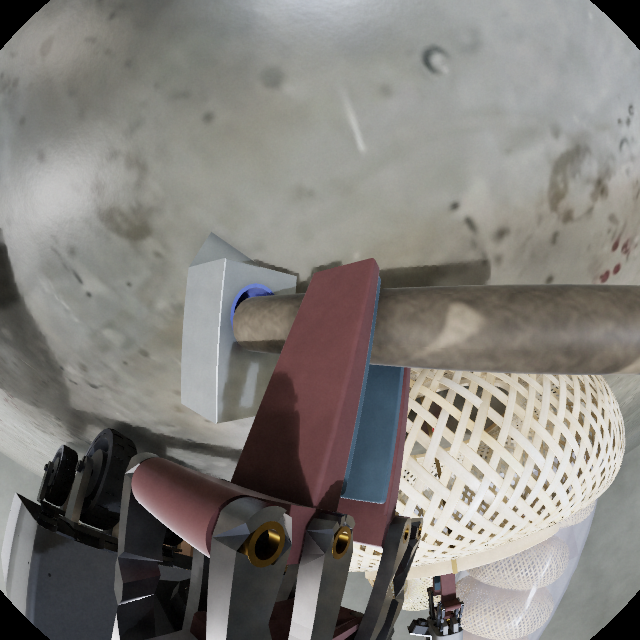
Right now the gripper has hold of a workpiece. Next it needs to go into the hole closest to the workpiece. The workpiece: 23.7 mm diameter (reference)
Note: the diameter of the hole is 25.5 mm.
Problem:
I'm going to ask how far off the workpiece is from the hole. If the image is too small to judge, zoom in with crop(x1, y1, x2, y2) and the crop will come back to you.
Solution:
crop(150, 200, 410, 460)
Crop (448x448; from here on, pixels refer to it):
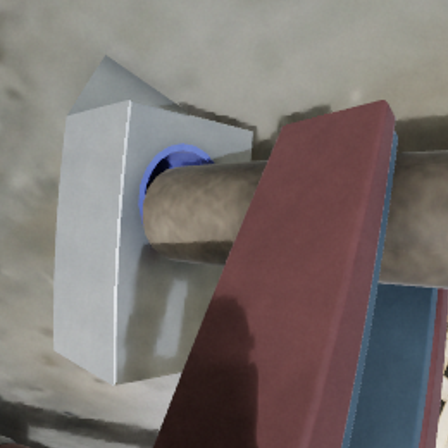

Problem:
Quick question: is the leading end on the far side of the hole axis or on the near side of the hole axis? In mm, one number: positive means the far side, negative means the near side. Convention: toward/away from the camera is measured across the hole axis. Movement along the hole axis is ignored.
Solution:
-3

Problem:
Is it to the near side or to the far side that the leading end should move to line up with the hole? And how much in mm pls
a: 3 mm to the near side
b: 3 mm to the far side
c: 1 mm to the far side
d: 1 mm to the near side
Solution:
b

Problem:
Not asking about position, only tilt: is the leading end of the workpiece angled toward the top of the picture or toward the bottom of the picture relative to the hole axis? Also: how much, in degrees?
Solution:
down, 1°

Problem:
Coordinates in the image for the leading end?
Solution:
[175, 213]

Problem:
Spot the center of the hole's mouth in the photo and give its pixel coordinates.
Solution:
[184, 199]

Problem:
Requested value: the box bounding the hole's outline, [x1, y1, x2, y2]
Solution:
[144, 150, 220, 248]

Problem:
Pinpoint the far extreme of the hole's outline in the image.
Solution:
[220, 201]

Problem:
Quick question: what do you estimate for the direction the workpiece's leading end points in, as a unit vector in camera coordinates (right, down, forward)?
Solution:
[-0.78, -0.01, 0.62]

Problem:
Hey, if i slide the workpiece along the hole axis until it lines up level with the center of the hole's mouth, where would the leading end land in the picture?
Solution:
[175, 213]

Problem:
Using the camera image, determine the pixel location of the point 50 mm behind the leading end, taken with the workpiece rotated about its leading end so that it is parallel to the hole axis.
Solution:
[341, 224]

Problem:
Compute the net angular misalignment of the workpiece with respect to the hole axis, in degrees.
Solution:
1°
